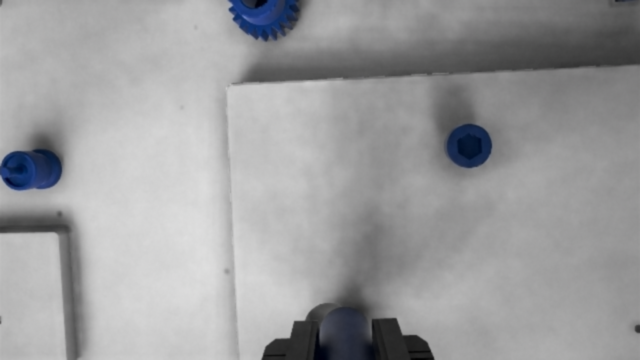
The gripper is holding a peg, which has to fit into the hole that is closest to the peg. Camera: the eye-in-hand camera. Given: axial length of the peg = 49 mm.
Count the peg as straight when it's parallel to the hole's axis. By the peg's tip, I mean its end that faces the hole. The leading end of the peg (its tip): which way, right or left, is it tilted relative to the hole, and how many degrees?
Left, 3.9°
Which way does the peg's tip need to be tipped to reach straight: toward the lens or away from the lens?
Toward the lens, by 2.8°.
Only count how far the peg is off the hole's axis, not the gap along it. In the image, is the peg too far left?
No
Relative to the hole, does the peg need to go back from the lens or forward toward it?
Back from the lens, 1.5 mm.
